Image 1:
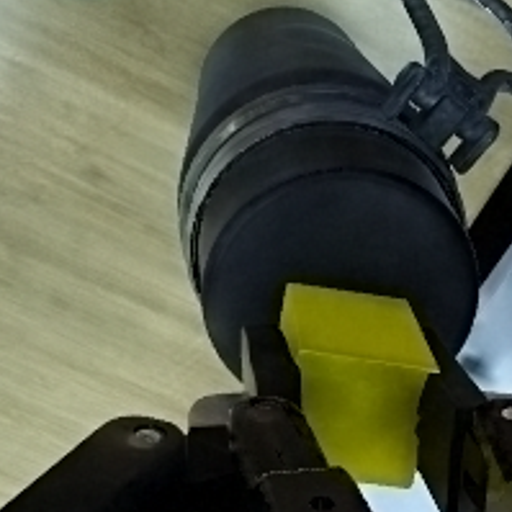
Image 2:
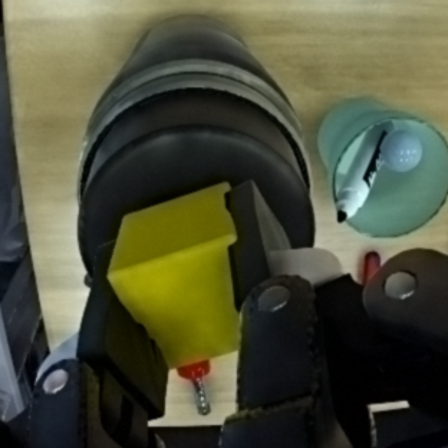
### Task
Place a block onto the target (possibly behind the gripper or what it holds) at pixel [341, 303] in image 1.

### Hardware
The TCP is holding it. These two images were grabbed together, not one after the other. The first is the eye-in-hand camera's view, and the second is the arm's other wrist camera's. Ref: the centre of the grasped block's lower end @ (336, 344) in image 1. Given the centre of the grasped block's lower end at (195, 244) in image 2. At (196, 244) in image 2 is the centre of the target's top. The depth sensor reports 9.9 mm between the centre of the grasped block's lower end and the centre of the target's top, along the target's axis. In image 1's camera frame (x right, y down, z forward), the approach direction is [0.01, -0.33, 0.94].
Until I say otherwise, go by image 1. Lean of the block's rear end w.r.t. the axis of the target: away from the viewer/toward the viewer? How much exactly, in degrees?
0°

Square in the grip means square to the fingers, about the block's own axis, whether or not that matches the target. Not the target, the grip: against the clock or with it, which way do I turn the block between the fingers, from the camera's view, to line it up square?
against

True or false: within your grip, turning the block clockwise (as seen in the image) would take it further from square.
True

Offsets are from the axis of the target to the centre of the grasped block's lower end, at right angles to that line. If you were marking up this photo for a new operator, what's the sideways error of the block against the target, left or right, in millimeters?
Left, 3.4 mm

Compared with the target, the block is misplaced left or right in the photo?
Left

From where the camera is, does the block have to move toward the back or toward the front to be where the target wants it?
front

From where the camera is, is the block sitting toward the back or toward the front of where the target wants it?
back
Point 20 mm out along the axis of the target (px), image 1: (354, 348)
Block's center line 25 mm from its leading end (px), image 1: (353, 411)
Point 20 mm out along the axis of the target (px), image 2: (197, 285)
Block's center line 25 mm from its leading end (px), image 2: (196, 301)
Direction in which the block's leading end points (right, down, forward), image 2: [-0.05, -0.32, 0.95]
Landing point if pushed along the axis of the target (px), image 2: (194, 226)
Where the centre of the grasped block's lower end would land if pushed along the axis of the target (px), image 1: (331, 322)
